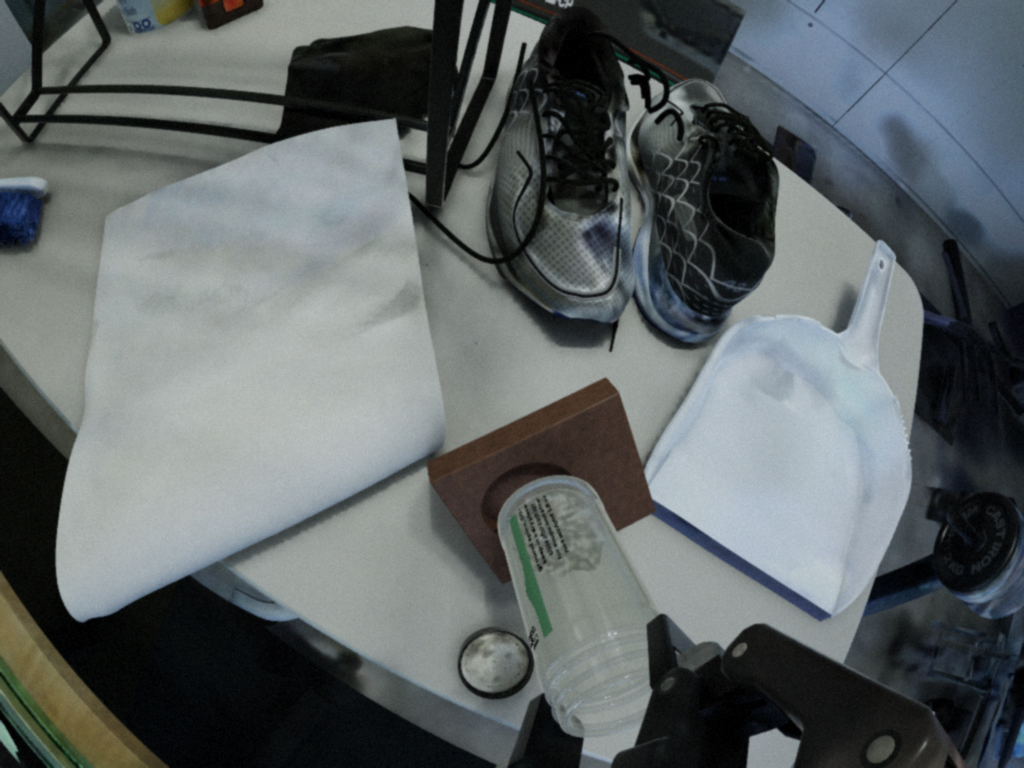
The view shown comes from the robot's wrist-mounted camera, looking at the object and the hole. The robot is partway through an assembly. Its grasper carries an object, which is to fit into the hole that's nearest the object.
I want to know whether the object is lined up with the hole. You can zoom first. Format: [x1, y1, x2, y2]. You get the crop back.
[300, 248, 820, 768]
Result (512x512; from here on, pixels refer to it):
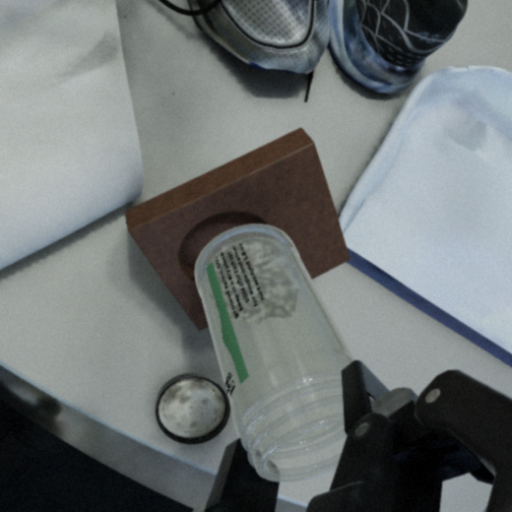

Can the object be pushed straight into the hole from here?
Not yet. Tilt the object's tail end 2 degrees further from the camera, pivoting on its leading end. Shift the object 5.9 mm to the left and 7.8 mm further from the camera. Then slide it straight in.
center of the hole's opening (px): [226, 251]
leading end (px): [245, 264]
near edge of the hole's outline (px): [212, 215]
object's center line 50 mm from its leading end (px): [277, 344]
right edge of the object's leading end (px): [293, 244]
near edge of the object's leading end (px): [230, 226]
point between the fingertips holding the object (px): [309, 420]
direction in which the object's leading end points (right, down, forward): [-0.19, -0.42, 0.89]

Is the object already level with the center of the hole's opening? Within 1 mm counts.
no
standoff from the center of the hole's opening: 21.3 mm
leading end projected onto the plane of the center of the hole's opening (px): [233, 236]
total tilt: 2 degrees
